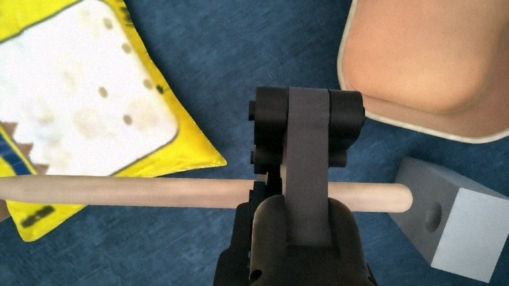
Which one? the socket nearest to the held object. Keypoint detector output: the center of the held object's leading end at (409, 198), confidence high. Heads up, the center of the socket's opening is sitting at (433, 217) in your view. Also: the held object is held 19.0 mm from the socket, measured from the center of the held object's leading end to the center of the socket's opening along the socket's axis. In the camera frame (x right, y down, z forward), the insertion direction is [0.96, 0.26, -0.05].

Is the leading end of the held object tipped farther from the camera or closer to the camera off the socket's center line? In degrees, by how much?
Farther, 6°
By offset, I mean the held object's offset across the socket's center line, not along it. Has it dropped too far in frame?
No
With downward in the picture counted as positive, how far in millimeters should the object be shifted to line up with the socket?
+6 mm
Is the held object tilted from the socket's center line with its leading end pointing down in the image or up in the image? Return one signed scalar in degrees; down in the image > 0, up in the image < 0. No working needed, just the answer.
-13
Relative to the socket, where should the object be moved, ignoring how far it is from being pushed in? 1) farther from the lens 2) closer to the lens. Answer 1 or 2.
1
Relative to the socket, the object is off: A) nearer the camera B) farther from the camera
A
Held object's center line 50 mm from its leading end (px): (316, 195)
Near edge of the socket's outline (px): (441, 219)
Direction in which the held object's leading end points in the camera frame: [1.00, 0.04, 0.07]
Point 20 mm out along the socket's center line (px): (397, 207)
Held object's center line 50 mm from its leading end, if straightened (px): (317, 173)
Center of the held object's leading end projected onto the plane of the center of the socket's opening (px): (444, 207)
